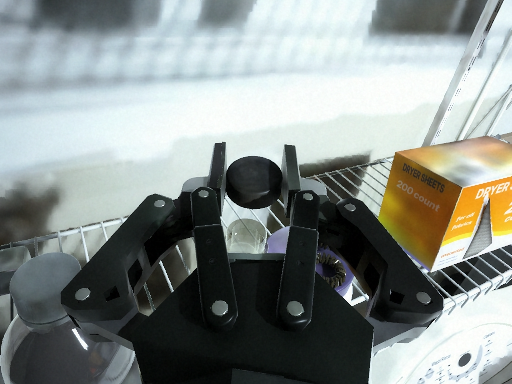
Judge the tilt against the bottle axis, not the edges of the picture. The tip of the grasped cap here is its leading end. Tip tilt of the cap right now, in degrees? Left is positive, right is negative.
-4°
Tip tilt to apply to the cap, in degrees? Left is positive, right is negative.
+4°
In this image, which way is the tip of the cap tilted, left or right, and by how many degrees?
Right, 4 degrees
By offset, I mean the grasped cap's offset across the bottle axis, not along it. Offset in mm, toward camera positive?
2 mm
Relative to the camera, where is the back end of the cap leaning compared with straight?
Toward the camera
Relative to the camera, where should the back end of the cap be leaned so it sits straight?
Away from the camera
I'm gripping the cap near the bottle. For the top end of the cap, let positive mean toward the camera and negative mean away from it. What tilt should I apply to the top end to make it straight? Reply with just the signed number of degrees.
-10
